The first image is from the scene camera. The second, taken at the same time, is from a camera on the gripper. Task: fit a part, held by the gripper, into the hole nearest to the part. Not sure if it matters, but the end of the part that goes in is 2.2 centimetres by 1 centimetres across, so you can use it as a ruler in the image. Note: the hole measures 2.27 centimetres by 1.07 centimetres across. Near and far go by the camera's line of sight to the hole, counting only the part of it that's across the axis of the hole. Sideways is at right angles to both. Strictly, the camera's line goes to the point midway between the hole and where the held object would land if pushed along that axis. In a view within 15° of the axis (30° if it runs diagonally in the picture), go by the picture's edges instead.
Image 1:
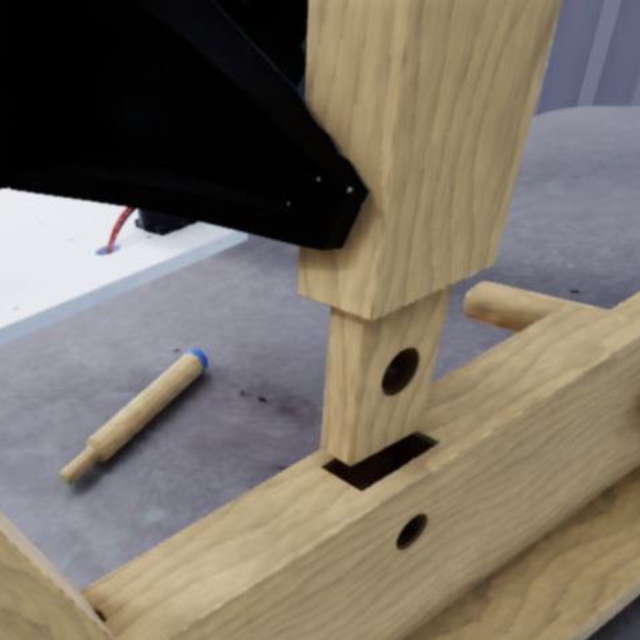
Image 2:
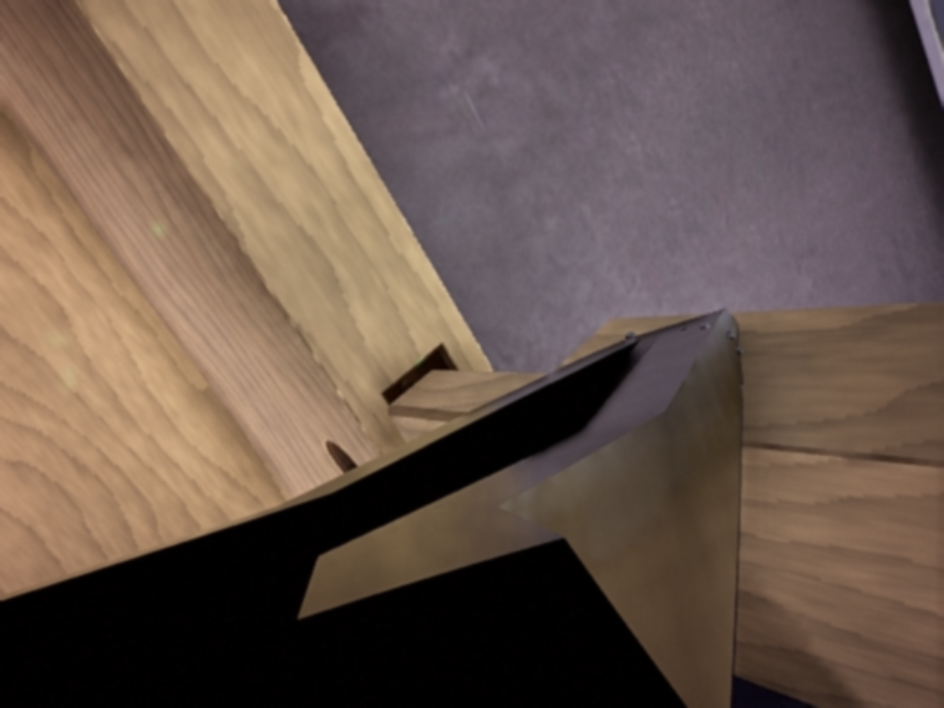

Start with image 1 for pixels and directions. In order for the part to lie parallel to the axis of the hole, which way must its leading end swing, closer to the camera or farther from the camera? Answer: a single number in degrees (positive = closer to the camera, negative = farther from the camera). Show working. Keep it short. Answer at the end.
If it were straight, the part would be seen about 53° from end-on
It's seen about 55° from end-on
Its back end leans 55 - 53 = 2° farther from the camera, so its leading end points closer to the camera
Final answer: -2

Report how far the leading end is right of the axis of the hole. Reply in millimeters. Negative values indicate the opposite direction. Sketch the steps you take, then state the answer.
Leading end at [369, 440], hole at [380, 454]
Gap along the axis ≈ 2.3 mm
Pushed straight in, it lands at [369, 448]
Its miss has a component of 11.7 px left
Scale that way ≈ 4.76 px/mm
Offset = 11.7 / 4.76 = 2.5 mm
Final answer: -2.5

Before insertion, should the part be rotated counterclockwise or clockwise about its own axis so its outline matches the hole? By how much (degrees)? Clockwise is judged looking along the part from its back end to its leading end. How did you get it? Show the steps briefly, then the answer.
Across its leading end, its midline runs from [353, 430] to [387, 449]
Matched to the hole, that would run from [352, 431] to [387, 449]
So it's rolled about 1° clockwise
Final answer: 1 degree counterclockwise

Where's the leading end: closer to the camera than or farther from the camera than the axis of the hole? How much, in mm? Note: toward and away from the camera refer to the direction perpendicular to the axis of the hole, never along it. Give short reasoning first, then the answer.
Image 1: leading end at [369, 440], hole at [380, 454]
Image 2: leading end at [447, 449], hole at [453, 433]
Let g be the gap along the axis, d the offset away from image 1's camera, and s the offset to the right in image 1
s ≈ -2.5 mm
In image 1 it looks 3.1 mm out along the axis: 0.79 g + 0.61 d + 0.01 s = 3.1
In image 2 it looks -0.4 mm out along the axis: 0.55 g - 0.84 d + 0.02 s = -0.4
Solving: g = 2.4 mm, d = 2.0 mm
Final answer: 2.0 mm farther
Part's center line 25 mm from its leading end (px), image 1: [385, 336]
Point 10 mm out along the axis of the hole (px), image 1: [384, 417]
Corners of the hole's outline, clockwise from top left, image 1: [323, 466], [396, 422], [438, 441], [362, 489]
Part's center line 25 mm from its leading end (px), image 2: [557, 468]
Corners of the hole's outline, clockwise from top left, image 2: [384, 394], [441, 346], [516, 469], [465, 519]
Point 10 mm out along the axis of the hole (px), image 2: [493, 442]
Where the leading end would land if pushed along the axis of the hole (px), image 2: [438, 447]

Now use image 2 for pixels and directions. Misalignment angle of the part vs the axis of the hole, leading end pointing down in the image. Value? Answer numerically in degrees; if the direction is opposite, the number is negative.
2

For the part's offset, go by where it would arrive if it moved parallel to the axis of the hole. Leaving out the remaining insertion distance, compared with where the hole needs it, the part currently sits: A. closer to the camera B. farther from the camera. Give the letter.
A

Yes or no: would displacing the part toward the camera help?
No

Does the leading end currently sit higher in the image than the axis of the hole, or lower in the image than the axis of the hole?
Lower

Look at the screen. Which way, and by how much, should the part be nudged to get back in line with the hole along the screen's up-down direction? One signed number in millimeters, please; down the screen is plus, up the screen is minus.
-2.4 mm
